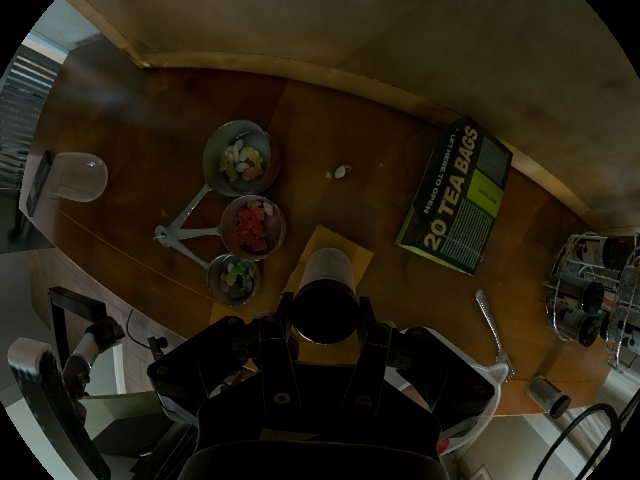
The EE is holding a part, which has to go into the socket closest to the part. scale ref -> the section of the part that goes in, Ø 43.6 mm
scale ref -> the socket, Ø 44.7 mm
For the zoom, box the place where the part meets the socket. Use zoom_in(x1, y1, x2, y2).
zoom_in(260, 220, 390, 350)
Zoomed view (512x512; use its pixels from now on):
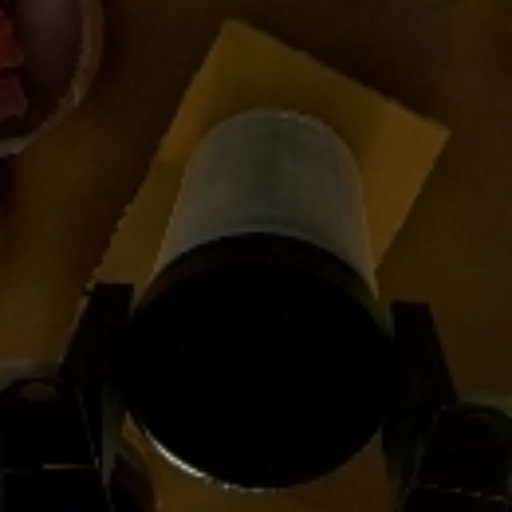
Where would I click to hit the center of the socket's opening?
[273, 194]
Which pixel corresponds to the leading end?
[272, 189]
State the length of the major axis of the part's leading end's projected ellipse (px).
174 px
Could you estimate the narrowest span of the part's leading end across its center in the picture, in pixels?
161 px
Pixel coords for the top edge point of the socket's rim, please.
[273, 106]
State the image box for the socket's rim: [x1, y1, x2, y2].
[185, 106, 360, 278]
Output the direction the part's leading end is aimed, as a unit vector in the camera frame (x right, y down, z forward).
[0.06, -0.25, 0.97]
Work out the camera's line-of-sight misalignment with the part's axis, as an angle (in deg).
21 deg
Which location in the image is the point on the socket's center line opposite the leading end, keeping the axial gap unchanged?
[272, 199]
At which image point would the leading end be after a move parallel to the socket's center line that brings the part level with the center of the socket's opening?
[272, 184]
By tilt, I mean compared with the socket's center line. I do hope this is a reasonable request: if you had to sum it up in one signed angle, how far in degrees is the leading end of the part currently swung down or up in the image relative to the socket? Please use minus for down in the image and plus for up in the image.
+11°
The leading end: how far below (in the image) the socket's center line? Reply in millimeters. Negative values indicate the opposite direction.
-2.4
